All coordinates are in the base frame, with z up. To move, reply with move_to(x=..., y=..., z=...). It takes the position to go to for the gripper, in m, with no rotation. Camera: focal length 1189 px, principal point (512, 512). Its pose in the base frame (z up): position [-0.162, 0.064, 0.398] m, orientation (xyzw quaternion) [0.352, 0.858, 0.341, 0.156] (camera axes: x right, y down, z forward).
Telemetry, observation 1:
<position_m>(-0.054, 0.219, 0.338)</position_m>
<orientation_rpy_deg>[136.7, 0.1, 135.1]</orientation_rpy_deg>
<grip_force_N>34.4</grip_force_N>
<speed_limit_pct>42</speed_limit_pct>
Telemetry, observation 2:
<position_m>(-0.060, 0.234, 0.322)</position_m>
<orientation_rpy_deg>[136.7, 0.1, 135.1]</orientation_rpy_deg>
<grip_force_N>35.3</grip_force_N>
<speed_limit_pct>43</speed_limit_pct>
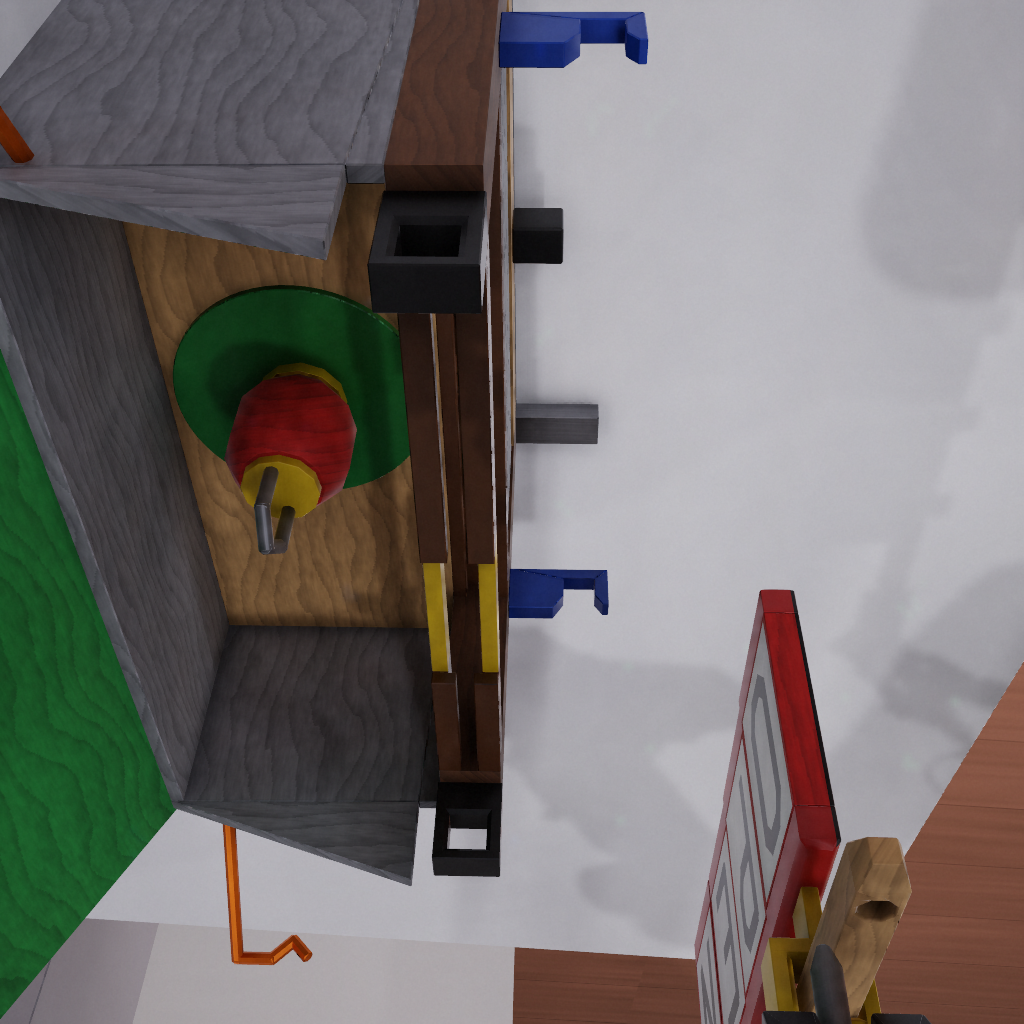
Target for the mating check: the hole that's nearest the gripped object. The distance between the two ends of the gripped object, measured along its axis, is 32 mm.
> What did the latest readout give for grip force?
35.3 N
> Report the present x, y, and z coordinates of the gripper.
(-0.060, 0.234, 0.322)
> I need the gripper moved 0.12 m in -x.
move_to(x=-0.180, y=0.234, z=0.322)
